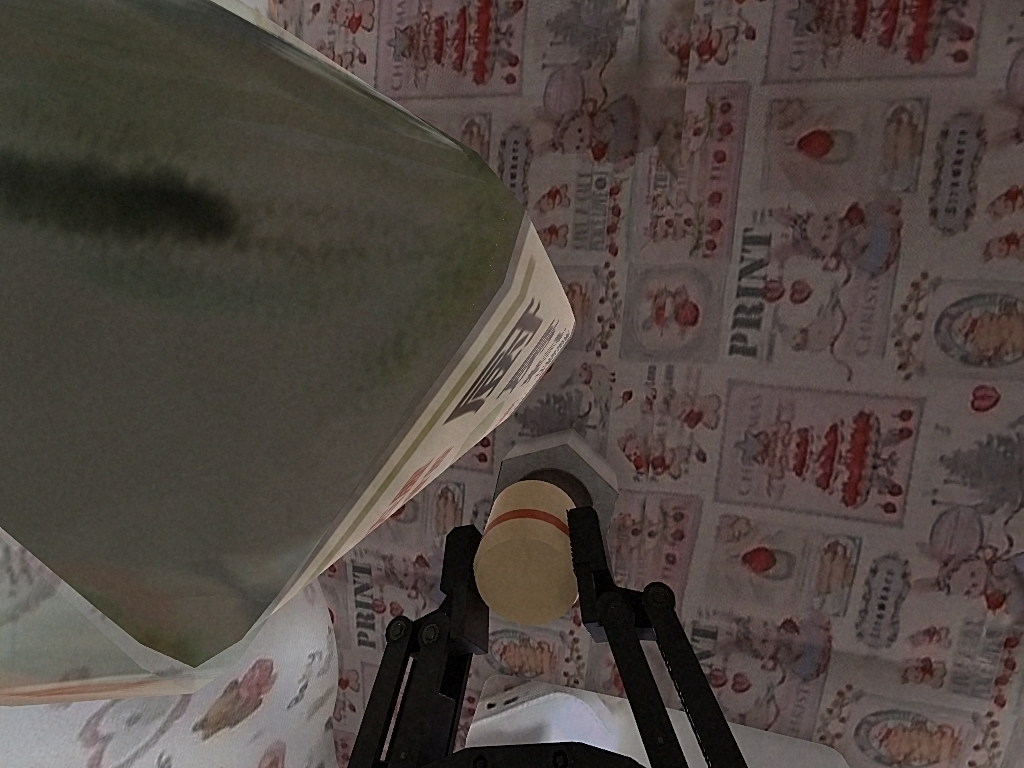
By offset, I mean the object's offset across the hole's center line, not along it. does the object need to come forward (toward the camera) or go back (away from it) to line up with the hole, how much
back, 3.9 mm
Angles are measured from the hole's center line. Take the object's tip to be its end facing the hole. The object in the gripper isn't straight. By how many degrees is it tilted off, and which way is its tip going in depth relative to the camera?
9°, tip toward the camera
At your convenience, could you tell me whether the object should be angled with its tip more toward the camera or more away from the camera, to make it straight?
Away
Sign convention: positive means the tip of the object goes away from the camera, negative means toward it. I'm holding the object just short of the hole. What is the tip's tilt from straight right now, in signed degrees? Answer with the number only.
-9
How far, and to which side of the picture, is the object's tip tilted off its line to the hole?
7° to the left
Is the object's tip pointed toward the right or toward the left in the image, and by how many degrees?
Toward the left, 7°
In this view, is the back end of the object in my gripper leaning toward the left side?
No
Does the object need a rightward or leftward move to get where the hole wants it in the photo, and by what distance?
Rightward, 4.4 mm
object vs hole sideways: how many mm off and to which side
4.4 mm, left
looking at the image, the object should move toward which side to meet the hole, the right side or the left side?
the right side
